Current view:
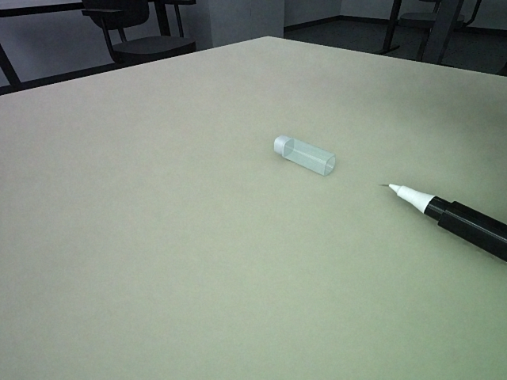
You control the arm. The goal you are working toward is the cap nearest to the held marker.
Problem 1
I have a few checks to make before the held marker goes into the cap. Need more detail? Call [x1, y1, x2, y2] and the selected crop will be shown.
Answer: [290, 90, 470, 270]
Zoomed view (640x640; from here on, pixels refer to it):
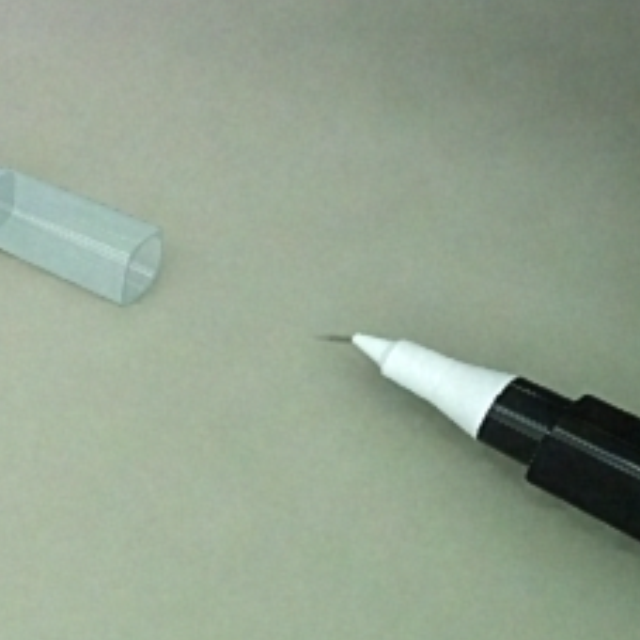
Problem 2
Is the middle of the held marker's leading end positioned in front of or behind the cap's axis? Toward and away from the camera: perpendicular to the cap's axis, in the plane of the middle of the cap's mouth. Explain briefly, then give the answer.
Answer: Leading end at (352, 336), cap at (143, 267)
Gap along the axis ≈ 29.2 mm
Pushed straight in, it lands at (142, 248)
Its miss has a component of 8.7 px toward the viewer
Scale that way ≈ 2.76 px/mm
Offset = 8.7 / 2.76 = 3.2 mm
=> in front
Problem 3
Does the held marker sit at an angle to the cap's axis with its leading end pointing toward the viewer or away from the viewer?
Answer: away
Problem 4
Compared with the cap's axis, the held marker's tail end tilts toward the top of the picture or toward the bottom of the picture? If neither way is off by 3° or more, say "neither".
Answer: down
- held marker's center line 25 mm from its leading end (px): (570, 445)
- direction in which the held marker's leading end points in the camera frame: [-0.62, -0.47, 0.63]
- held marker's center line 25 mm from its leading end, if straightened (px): (581, 431)
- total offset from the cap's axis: 3.9 mm
